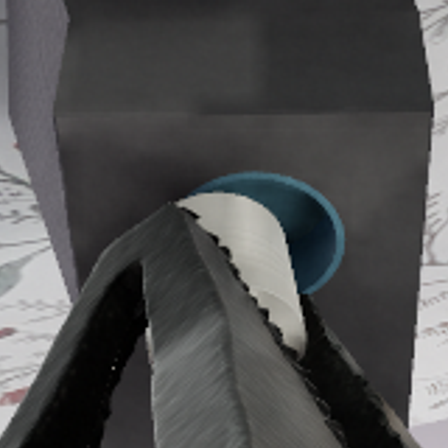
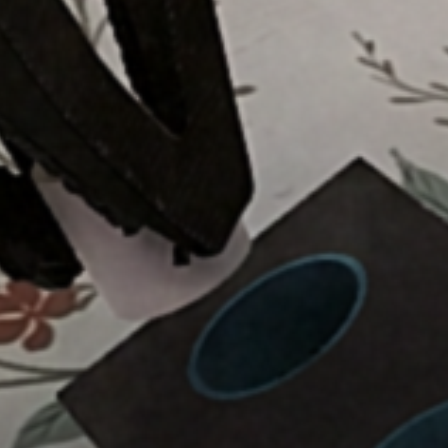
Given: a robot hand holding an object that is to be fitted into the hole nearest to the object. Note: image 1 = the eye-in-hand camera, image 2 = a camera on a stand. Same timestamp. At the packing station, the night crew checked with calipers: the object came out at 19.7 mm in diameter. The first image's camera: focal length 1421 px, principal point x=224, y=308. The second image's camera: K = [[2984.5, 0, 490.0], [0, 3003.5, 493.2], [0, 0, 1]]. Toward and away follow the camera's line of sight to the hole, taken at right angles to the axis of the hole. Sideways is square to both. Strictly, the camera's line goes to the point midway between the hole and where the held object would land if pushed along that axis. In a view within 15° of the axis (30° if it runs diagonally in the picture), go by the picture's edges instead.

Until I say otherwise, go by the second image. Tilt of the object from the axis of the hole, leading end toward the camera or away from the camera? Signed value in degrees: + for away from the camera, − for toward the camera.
-6
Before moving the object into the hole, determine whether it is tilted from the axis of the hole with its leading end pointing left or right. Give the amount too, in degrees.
6° left
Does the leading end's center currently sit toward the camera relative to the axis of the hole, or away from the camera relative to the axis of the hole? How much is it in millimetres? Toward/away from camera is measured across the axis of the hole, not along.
6 mm away
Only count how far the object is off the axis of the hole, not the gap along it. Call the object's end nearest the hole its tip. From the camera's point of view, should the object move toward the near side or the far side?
Toward the near side.
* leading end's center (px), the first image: x=213, y=253
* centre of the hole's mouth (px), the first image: x=254, y=243
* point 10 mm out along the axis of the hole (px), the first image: x=254, y=290
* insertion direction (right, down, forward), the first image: [0.02, -0.68, 0.73]
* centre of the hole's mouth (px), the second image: x=276, y=325
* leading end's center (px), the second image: x=180, y=274
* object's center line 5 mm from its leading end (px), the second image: x=161, y=241
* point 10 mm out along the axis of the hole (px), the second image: x=234, y=266
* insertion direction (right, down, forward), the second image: [0.47, 0.69, 0.55]
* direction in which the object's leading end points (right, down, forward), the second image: [0.42, 0.78, 0.46]
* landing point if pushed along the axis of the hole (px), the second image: x=223, y=333
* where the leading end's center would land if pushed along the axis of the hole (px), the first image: x=215, y=206
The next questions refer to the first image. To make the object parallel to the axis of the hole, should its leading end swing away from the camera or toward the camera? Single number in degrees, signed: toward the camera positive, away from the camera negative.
5
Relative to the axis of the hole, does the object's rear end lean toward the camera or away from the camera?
toward
